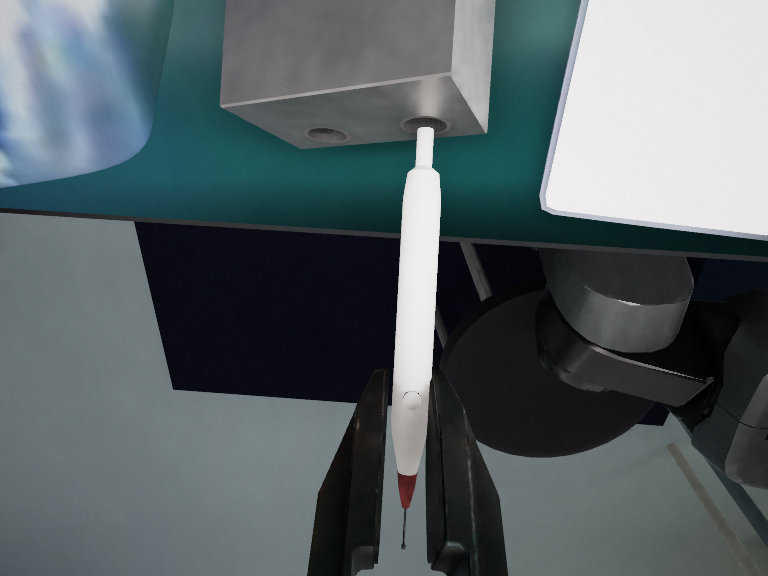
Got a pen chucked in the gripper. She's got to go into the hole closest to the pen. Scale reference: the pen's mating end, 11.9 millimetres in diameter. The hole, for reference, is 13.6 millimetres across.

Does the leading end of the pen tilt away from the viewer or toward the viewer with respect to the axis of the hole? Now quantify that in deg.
away, 0.7°
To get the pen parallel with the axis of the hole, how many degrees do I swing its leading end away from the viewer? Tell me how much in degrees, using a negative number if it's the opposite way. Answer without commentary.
-0.7
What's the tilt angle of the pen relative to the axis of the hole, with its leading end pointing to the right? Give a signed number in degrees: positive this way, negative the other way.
-0.3
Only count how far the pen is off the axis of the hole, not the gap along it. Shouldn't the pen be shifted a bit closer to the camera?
Yes
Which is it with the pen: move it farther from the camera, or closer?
Move it closer to the camera, 2.1 mm.
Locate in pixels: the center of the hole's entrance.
[425, 125]
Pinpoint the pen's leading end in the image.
[425, 129]
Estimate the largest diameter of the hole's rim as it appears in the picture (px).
44 px
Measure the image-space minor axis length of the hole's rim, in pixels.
16 px
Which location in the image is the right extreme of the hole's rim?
[447, 126]
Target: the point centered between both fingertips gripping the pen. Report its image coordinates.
[412, 370]
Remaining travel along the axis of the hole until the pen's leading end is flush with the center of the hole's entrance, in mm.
0.6 mm
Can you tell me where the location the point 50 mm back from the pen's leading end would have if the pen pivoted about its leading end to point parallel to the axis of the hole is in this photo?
[415, 287]
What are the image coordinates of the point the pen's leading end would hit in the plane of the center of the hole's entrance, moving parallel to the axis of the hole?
[425, 128]
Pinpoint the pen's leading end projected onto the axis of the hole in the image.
[425, 127]
